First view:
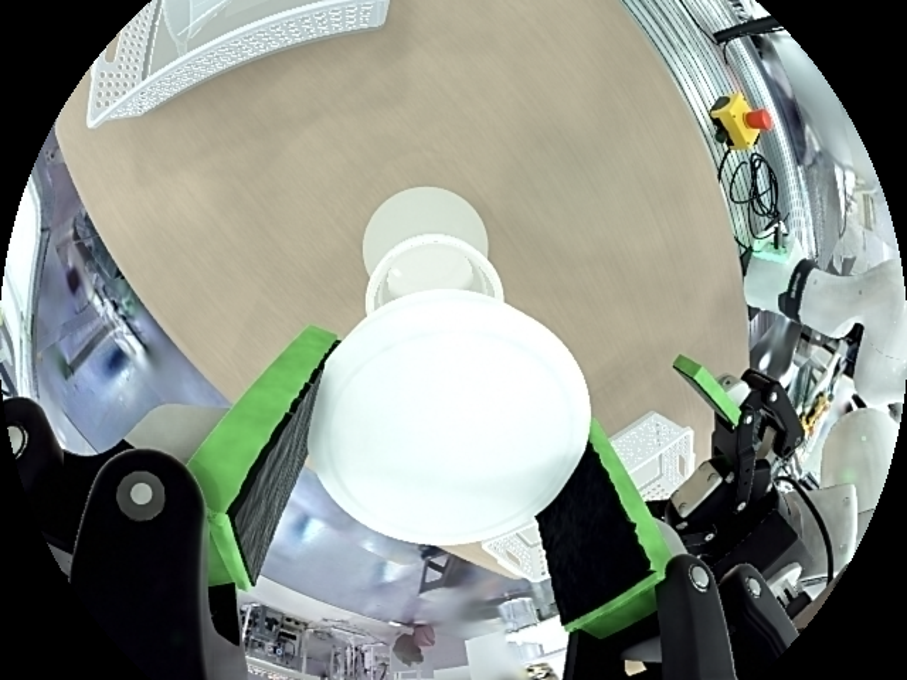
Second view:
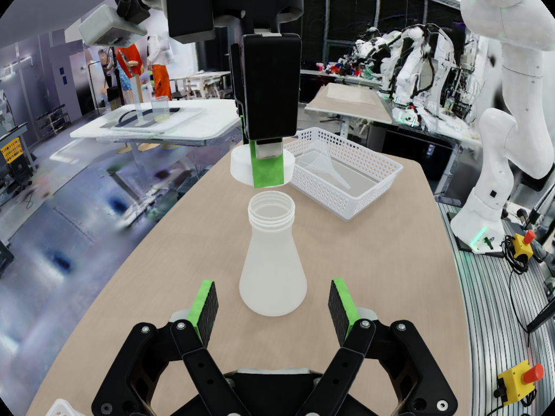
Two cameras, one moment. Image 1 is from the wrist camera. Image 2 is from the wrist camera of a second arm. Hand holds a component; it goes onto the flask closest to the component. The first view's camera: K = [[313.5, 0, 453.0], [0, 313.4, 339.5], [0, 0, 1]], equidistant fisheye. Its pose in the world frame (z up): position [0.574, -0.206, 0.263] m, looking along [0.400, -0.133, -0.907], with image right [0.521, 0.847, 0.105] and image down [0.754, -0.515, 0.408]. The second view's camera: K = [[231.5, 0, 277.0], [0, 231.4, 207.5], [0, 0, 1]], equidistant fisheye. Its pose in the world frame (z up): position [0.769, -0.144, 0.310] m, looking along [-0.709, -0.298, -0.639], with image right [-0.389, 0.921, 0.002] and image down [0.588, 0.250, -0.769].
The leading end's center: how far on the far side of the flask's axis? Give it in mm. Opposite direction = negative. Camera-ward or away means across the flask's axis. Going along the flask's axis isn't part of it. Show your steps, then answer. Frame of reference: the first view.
The first view: leading end at (445, 408), flask at (434, 310)
The second view: leading end at (261, 172), flask at (271, 203)
Let g be the gap along the axis, d the offset away from the first view's camera, and s the offset to the right in the first view
s ≈ -1.0 mm
In the first view it looks 22.5 mm out along the axis: 0.32 g + 0.95 d + 0.01 s = 22.5
In the second view it looks 27.2 mm out along the axis: 0.78 g - 0.4 d - 0.48 s = 27.2
Solving: g = 39.6 mm, d = 10.4 mm
Answer: 10.4
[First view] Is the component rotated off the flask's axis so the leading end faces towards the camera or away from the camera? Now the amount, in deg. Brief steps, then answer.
If it were straight, the component would be seen about 37° from end-on
It's seen about 28° from end-on
Its rear end leans 37 - 28 = 9° towards the camera, so its leading end points away from the camera
Answer: away, 9 degrees
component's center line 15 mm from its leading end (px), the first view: (451, 444)
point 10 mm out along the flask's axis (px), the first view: (436, 320)
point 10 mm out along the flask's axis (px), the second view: (271, 195)
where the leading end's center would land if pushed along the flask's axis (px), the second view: (262, 207)
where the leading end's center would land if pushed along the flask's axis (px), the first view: (436, 338)
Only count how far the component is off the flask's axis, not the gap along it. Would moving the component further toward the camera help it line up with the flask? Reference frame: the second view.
No
